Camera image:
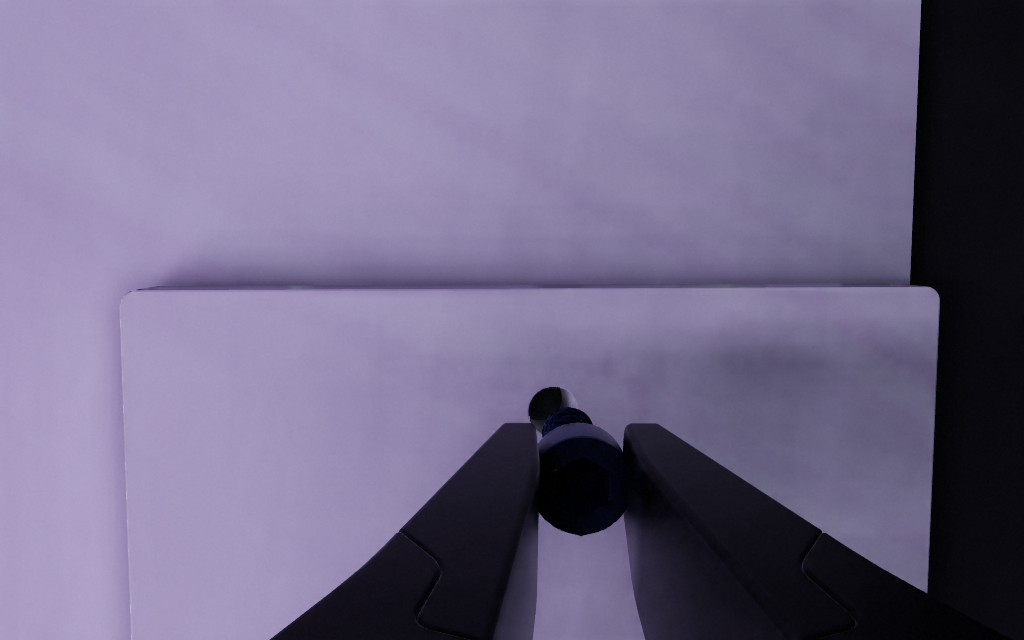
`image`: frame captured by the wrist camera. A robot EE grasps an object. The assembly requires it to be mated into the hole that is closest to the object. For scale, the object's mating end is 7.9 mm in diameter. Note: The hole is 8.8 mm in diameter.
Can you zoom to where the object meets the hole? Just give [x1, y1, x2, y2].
[490, 310, 720, 540]
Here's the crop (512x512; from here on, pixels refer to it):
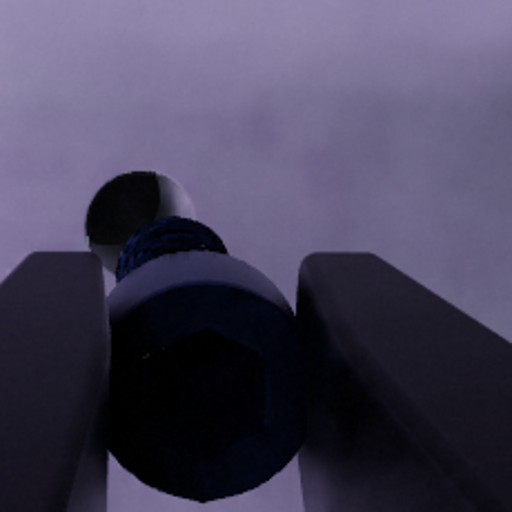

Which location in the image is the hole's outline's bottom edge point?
(139, 278)

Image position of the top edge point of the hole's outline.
(140, 171)

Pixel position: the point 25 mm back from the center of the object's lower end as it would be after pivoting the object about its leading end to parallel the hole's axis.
(265, 365)

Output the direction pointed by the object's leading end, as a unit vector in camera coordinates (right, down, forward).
[0.00, -0.11, 0.99]

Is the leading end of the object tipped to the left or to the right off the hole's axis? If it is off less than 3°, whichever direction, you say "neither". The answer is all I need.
Right

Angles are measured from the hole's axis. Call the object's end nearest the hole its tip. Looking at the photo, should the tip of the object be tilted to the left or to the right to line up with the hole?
To the left.

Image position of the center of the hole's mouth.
(140, 225)

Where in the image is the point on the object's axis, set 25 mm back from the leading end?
(201, 378)

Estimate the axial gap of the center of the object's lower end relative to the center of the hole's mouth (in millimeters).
25.7 mm

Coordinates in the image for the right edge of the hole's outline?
(193, 223)

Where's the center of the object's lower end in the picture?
(173, 271)

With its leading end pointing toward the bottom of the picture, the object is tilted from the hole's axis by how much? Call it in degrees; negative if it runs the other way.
-2

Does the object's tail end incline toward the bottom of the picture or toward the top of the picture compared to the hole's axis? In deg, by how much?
Down, 2°

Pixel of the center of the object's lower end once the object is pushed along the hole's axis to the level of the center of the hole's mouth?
(109, 206)

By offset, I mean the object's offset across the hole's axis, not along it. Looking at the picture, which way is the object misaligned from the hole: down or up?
Up

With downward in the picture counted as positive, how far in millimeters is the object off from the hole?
-1.6 mm
